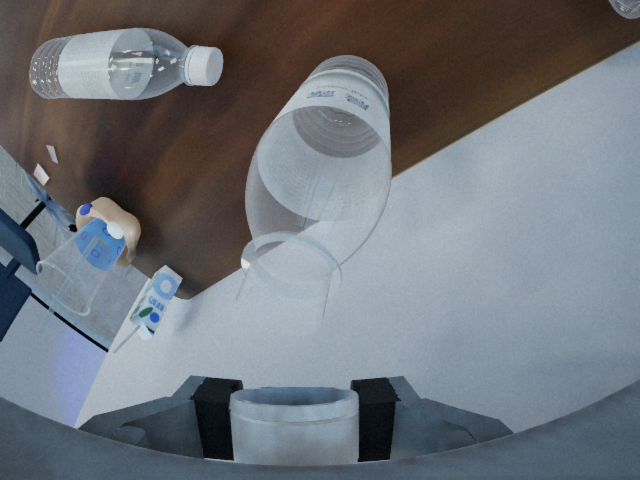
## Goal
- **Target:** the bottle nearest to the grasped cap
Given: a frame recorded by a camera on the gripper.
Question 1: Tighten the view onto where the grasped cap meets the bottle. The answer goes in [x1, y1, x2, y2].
[140, 130, 490, 480]
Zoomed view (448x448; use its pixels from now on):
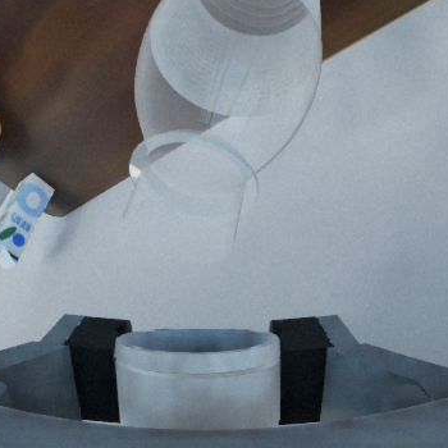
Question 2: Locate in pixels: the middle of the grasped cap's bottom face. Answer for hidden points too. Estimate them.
x=197, y=338
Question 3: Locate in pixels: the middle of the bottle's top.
x=191, y=186
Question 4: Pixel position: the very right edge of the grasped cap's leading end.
x=278, y=335
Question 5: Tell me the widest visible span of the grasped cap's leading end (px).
165
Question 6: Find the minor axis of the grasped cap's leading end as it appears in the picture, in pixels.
27
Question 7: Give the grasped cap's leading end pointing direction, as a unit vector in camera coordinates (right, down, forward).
[-0.02, -0.95, 0.32]
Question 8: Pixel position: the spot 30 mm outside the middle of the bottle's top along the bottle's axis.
x=158, y=296
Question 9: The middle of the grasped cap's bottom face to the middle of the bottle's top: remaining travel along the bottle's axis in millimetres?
38.1 mm
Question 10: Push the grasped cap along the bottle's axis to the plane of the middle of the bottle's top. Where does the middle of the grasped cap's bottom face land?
x=231, y=186
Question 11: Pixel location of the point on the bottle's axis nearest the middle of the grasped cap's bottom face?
x=148, y=331
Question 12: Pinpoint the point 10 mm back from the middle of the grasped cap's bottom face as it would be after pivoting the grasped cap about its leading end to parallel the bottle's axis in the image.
x=186, y=387
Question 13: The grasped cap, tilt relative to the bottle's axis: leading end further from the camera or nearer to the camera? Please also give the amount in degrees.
24.9° nearer
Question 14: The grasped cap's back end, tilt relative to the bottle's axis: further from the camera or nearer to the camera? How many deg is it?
24.9° further
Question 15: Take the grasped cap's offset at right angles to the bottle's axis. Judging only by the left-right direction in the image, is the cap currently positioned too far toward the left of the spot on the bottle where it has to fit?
No
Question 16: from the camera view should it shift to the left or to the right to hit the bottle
to the left
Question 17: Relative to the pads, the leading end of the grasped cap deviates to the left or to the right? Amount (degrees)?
0.4° left
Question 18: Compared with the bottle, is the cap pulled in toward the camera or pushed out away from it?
Pulled in
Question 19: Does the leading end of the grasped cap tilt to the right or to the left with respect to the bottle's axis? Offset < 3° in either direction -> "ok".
Left
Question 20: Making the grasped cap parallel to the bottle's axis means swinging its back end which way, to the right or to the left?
Left
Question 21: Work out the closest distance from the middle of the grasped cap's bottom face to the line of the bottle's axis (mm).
10.3
